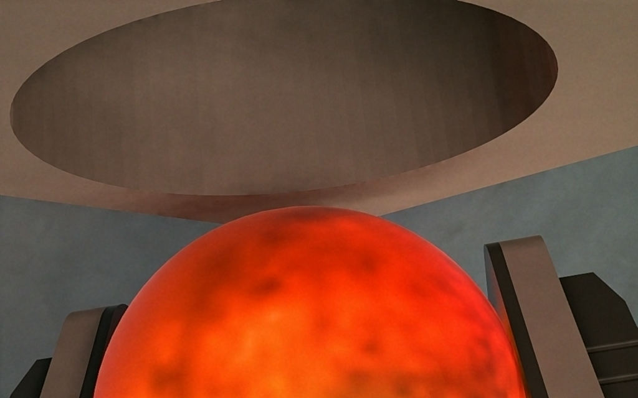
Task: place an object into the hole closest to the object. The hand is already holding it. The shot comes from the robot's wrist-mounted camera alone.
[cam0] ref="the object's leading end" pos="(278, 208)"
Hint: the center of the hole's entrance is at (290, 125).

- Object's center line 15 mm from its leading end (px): (298, 338)
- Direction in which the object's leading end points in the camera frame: [-0.15, -0.99, 0.02]
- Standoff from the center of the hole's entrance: 5 mm
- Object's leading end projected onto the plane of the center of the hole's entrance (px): (275, 167)
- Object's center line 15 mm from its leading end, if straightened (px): (291, 340)
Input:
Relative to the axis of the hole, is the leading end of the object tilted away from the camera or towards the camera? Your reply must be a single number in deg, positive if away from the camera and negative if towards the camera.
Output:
-13
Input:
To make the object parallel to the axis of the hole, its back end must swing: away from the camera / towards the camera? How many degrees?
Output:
13° towards
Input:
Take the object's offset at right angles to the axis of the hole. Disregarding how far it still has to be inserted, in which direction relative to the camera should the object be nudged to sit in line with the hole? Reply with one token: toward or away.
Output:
toward
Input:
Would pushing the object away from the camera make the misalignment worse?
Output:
Yes
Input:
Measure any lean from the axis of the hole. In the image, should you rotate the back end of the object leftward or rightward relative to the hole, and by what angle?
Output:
Leftward, 3°
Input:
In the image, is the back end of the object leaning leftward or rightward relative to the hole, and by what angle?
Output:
Rightward, 3°
